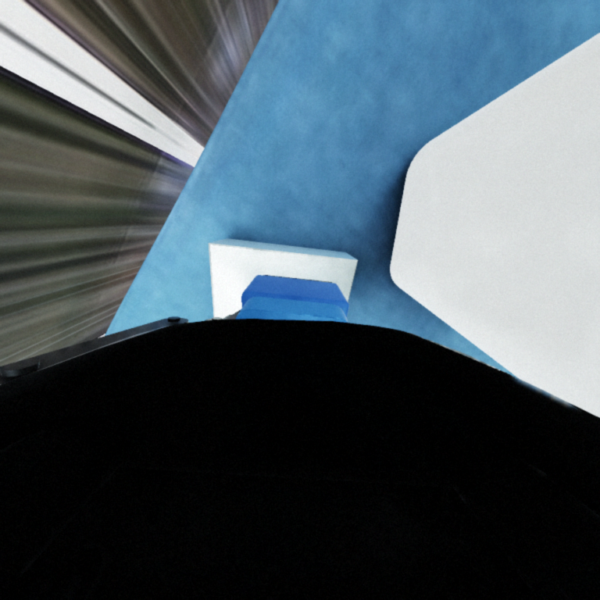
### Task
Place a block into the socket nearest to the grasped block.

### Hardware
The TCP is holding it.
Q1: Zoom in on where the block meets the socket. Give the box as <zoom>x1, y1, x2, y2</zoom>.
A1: <zoom>220, 210, 400, 390</zoom>
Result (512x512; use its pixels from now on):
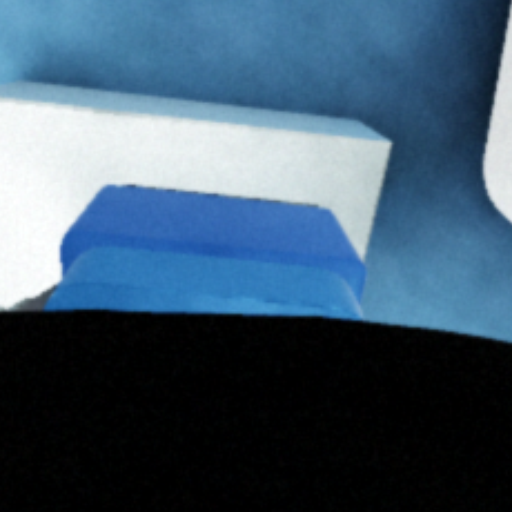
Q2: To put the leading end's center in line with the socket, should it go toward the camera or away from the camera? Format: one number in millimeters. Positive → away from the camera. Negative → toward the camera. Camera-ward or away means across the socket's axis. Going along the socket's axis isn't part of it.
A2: 5
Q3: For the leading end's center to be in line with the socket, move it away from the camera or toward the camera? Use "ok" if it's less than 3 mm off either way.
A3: Away
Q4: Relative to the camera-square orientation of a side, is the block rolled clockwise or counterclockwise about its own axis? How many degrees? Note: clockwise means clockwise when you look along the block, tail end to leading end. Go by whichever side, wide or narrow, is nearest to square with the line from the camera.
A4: Clockwise, 2 degrees
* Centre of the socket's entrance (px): (215, 293)
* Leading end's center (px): (207, 301)
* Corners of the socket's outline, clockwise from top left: (115, 182), (336, 206), (299, 386), (109, 370)
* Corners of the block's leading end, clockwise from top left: (98, 182), (337, 208), (297, 400), (94, 381)
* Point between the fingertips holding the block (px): (204, 333)
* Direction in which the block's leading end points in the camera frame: [0.00, -0.39, 0.92]
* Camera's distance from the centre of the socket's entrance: 17.1 cm
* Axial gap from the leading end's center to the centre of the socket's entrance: 15 mm
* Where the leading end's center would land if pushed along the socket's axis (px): (208, 279)
